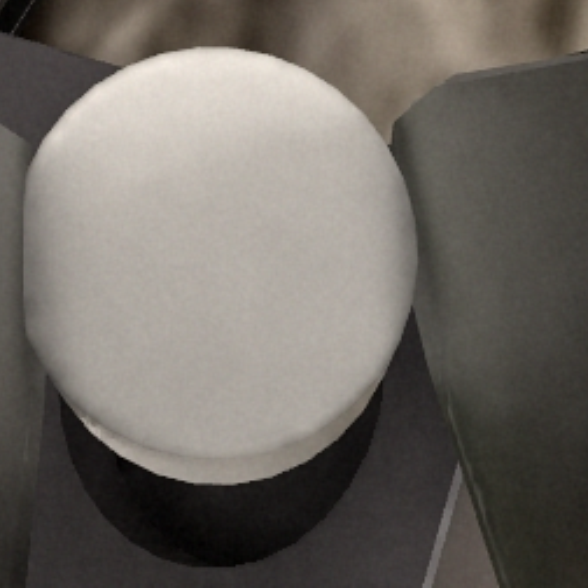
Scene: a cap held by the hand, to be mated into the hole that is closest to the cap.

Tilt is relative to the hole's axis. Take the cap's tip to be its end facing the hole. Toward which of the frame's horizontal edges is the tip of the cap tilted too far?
Toward the bottom edge
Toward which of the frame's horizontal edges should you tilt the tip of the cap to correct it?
Toward the top edge
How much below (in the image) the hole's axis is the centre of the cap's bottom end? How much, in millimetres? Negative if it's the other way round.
-6
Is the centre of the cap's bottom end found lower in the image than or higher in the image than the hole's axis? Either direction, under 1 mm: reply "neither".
Higher
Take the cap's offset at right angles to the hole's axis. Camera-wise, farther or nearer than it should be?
Nearer
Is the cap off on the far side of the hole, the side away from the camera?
No
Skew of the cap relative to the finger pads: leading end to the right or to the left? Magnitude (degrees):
Right, 1°
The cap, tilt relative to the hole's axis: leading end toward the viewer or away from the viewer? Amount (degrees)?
Away, 22°
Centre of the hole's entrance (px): (212, 360)
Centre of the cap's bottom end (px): (216, 284)
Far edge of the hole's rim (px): (75, 297)
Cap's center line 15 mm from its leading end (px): (212, 232)
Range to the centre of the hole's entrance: 12.3 cm
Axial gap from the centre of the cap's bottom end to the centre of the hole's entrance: 12 mm
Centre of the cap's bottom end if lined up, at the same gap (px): (147, 335)
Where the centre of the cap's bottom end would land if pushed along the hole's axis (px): (275, 313)
